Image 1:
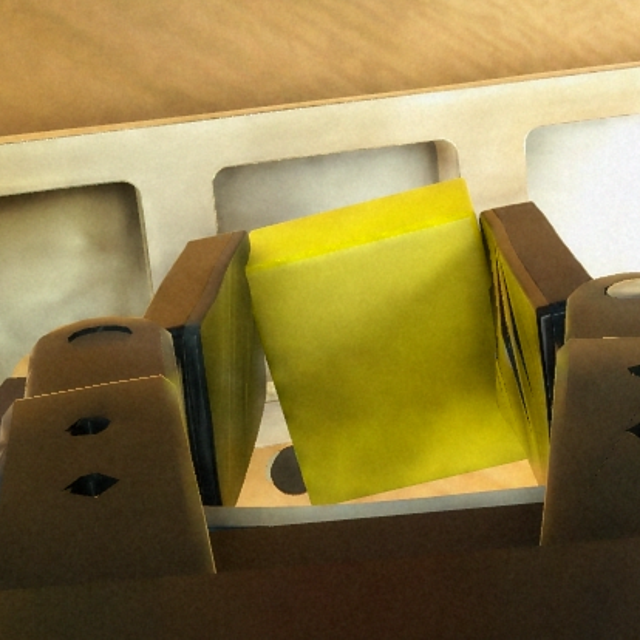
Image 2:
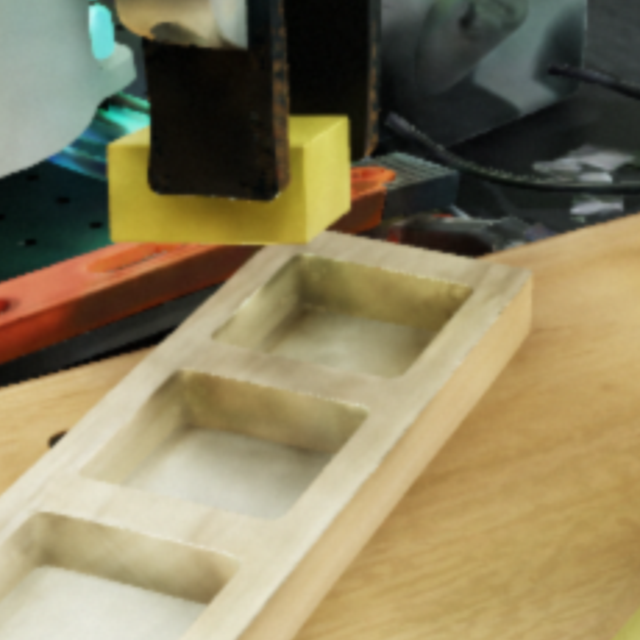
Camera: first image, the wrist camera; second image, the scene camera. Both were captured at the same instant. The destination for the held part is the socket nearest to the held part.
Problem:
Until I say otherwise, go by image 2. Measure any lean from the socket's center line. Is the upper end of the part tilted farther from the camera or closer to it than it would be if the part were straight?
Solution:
farther
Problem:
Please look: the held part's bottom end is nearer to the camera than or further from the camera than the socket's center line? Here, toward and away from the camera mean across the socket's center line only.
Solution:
Further
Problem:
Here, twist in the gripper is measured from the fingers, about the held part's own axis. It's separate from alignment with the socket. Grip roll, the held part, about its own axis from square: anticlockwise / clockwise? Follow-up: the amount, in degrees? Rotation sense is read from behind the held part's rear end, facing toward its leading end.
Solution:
Anticlockwise, 10 degrees
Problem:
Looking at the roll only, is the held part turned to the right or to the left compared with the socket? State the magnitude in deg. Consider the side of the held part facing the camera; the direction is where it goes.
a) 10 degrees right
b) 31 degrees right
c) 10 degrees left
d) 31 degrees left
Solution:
a
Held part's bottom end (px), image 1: (388, 318)
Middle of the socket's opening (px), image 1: (347, 270)
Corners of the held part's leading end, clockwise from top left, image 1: (248, 229), (464, 174), (522, 403), (316, 453)
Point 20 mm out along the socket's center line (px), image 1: (373, 299)
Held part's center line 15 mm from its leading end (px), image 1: (391, 366)
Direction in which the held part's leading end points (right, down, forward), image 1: [0.00, -0.28, 0.96]
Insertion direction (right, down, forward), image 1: [-0.20, -0.14, 0.97]
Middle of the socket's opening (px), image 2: (226, 441)
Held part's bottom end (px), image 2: (234, 226)
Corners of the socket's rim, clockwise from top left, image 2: (69, 475), (178, 369), (375, 408), (280, 522)
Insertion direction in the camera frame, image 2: [0.02, 0.89, 0.46]
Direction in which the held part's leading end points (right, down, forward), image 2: [0.04, 0.97, 0.24]
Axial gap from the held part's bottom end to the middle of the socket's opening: 39.5 mm
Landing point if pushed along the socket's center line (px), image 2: (243, 438)
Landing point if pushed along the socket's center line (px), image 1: (333, 259)
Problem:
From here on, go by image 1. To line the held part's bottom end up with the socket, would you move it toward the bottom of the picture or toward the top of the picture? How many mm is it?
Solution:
Down, 2.0 mm
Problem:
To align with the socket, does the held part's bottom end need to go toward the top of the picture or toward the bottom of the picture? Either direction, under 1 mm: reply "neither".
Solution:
Down
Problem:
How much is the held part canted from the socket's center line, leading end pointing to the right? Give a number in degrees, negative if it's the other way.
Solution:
11
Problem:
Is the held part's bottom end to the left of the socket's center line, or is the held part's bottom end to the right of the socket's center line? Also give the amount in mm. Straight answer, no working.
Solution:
Left, 2.2 mm
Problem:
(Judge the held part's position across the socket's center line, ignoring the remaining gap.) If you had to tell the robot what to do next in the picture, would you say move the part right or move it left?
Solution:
I'd say move it right.
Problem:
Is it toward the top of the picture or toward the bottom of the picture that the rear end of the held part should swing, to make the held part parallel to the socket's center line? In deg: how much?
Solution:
Up, 8 degrees
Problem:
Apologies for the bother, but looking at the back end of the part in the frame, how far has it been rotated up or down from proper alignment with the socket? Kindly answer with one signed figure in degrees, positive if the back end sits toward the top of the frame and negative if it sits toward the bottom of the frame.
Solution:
-8°
